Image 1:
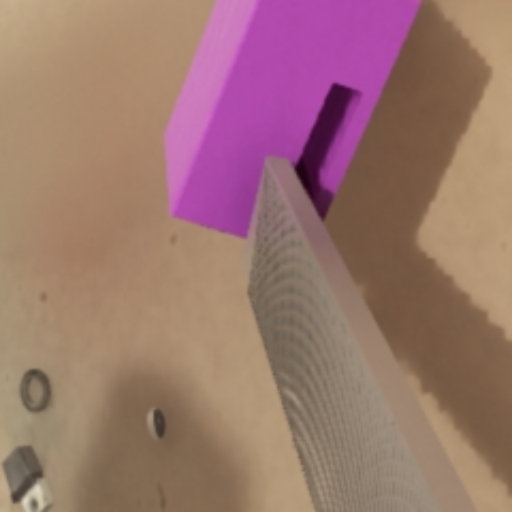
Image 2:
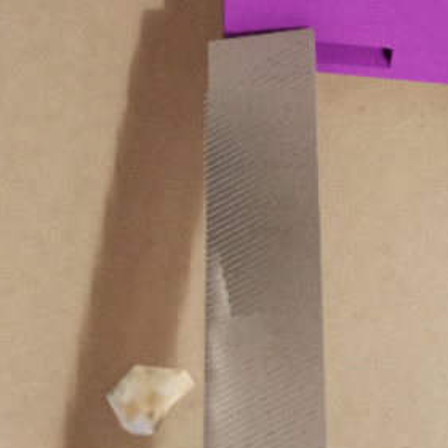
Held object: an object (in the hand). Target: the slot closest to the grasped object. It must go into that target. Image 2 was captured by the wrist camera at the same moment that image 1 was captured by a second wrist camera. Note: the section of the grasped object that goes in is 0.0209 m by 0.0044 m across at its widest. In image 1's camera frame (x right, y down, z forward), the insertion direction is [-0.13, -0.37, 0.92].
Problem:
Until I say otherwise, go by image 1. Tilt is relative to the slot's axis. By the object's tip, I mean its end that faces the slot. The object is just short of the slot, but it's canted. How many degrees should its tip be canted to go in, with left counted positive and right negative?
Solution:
-4°
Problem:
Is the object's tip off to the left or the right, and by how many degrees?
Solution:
The left, 4°
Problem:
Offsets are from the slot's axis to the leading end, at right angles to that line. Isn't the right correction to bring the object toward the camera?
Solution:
Yes
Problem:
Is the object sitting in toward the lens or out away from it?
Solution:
out
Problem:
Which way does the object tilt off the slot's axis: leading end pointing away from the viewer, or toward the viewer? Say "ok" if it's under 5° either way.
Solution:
ok
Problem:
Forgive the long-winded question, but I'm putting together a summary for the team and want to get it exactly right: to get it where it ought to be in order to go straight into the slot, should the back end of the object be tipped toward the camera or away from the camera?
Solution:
Away
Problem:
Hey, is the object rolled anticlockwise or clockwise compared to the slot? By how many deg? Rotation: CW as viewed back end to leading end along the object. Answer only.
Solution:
anticlockwise, 7°
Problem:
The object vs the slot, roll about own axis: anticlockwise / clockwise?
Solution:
anticlockwise
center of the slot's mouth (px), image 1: (323, 144)
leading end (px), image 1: (263, 209)
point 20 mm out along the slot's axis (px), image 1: (341, 192)
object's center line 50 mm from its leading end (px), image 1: (320, 341)
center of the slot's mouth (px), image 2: (333, 53)
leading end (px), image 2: (262, 38)
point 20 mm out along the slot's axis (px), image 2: (325, 144)
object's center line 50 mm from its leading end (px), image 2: (262, 282)
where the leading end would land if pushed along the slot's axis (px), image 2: (263, 25)
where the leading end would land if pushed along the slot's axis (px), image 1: (262, 202)
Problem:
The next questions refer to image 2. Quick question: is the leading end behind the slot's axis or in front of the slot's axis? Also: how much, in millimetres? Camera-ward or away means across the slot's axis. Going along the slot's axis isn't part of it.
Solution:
in front, 5.7 mm
